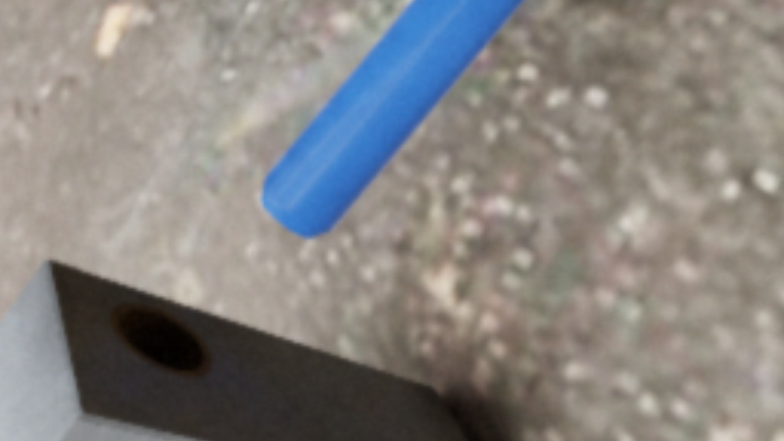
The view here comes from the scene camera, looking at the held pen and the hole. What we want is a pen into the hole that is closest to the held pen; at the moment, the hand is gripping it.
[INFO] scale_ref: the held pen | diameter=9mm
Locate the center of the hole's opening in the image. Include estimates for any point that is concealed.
(162,339)

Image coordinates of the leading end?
(287,217)

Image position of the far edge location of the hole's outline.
(175,322)

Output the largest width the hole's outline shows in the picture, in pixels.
95 px

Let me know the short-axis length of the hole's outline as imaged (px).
44 px

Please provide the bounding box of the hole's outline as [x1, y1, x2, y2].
[118, 309, 204, 370]

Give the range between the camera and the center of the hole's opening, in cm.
11.9 cm

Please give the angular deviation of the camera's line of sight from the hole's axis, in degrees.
64°

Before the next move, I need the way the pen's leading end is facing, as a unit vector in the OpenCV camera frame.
[-0.64, 0.76, 0.04]

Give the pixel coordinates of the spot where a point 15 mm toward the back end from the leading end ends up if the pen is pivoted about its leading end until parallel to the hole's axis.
(369,108)

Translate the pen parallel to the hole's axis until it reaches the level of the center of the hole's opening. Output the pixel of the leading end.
(193,345)

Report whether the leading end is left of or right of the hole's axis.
Right

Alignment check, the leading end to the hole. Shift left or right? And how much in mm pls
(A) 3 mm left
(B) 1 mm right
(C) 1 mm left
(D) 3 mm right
A

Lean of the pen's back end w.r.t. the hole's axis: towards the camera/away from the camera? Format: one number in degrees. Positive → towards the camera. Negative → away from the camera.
-2

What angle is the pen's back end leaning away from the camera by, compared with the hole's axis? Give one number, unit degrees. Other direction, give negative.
2

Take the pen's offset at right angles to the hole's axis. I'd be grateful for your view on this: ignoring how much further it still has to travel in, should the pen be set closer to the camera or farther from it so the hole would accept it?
closer

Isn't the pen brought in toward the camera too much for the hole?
No

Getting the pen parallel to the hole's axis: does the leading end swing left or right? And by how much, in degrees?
Right, 3°

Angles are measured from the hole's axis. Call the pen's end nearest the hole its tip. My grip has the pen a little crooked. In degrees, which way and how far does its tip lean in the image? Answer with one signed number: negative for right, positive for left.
3°
